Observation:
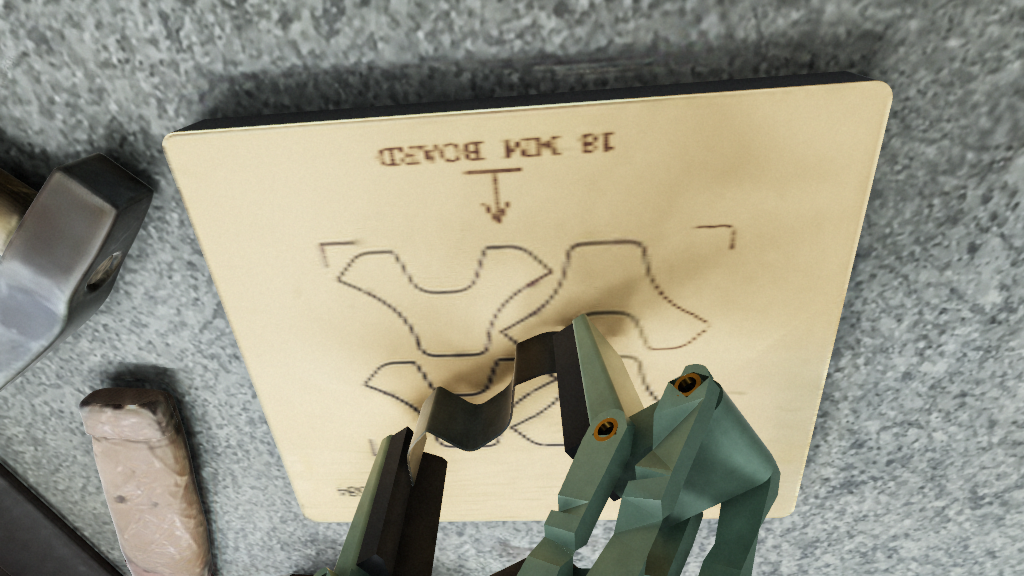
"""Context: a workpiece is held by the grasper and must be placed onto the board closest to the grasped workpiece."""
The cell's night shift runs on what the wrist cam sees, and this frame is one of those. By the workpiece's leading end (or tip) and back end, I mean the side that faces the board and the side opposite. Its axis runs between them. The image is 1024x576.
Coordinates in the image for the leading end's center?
(488, 379)
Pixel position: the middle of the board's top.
(527, 357)
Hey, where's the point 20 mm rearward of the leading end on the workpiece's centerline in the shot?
(482, 416)
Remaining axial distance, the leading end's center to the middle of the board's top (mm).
3.8 mm
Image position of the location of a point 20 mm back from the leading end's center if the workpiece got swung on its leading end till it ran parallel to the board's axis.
(482, 419)
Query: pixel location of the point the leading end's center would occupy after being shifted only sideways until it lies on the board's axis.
(526, 364)
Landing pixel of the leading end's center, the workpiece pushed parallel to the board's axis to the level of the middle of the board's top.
(488, 372)
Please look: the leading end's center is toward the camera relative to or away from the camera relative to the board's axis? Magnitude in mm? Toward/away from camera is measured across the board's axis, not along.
away, 8.1 mm
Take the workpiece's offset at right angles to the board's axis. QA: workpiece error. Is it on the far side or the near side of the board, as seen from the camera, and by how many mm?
Far side, 8.1 mm
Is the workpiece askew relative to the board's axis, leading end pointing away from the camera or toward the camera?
away
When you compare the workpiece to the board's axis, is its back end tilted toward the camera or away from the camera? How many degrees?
toward, 3°
